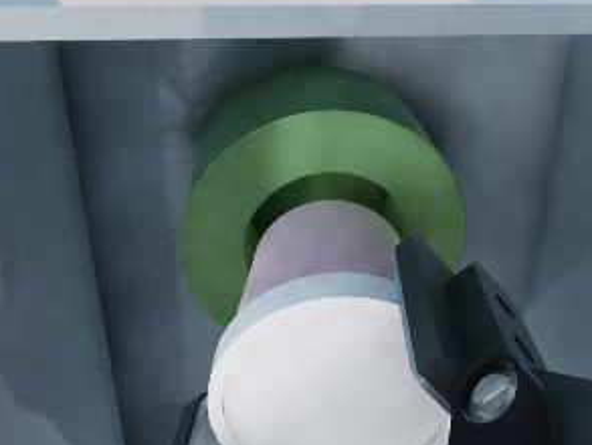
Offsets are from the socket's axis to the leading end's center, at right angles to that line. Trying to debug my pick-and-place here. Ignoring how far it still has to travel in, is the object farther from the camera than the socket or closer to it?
Farther

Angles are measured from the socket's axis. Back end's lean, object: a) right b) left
b

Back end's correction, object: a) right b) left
a
